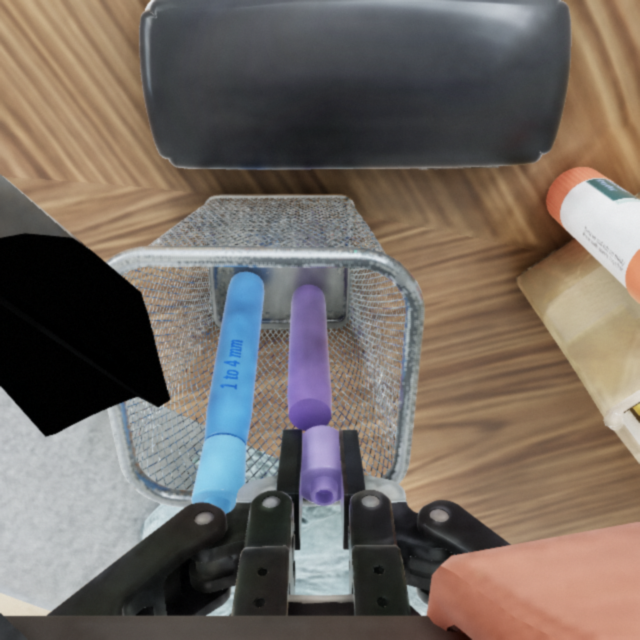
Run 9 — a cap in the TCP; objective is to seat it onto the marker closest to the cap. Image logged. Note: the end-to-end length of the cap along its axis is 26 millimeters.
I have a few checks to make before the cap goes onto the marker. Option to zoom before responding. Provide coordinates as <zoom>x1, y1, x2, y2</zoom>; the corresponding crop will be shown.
<zoom>230, 370, 400, 540</zoom>
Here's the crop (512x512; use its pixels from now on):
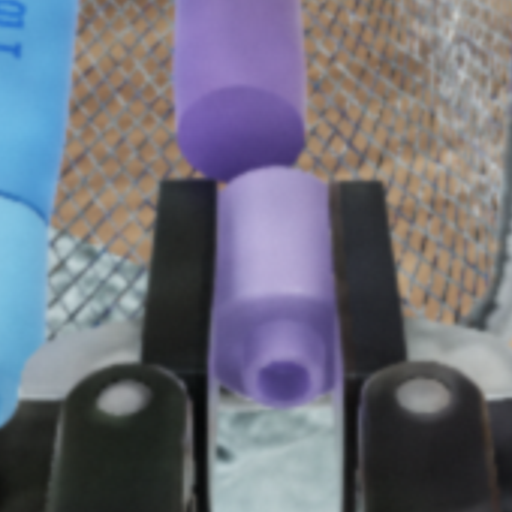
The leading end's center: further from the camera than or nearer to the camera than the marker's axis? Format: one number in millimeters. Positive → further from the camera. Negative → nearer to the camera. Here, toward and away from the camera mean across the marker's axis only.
+6.9
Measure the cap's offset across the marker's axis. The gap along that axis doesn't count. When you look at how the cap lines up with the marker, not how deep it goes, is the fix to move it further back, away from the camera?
No
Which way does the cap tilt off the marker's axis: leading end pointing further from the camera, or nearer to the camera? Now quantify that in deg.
Nearer, 0.8°
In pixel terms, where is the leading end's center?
[277, 214]
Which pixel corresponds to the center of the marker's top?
[240, 136]
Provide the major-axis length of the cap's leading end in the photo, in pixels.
133 px
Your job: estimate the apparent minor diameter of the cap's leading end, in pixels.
99 px
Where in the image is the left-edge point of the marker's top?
[175, 136]
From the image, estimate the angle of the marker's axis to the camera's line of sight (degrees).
39.4°
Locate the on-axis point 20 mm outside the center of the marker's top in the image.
[238, 253]
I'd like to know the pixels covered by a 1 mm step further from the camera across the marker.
6.5
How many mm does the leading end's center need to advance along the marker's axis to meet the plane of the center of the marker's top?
6.0 mm
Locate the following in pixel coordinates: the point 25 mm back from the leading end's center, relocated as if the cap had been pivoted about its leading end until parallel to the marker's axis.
[278, 373]
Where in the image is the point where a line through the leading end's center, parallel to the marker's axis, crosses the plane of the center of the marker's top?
[276, 180]
